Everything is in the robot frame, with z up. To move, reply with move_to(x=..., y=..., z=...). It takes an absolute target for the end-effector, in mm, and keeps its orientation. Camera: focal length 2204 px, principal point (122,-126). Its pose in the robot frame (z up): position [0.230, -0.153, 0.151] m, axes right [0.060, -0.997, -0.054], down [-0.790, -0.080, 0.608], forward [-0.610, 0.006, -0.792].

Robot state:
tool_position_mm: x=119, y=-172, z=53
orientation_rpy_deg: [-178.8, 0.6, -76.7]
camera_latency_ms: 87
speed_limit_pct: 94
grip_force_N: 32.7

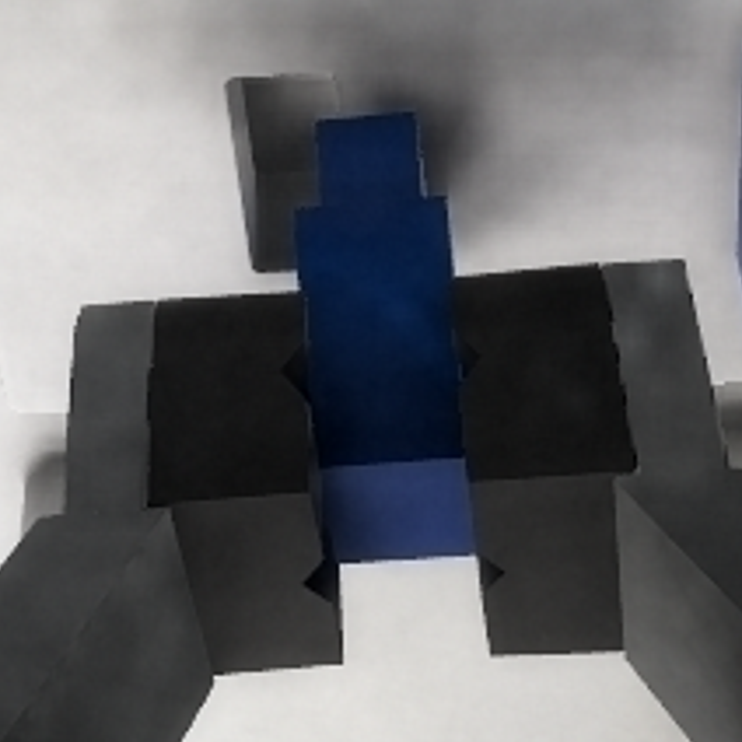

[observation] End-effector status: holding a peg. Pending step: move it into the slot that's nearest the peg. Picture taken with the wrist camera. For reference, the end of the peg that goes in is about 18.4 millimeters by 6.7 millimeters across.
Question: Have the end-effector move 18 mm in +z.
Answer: move_to(x=119, y=-172, z=71)

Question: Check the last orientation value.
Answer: [-178.8, 0.6, -76.7]

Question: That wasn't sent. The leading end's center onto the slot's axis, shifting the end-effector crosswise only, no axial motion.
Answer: move_to(x=119, y=-166, z=53)
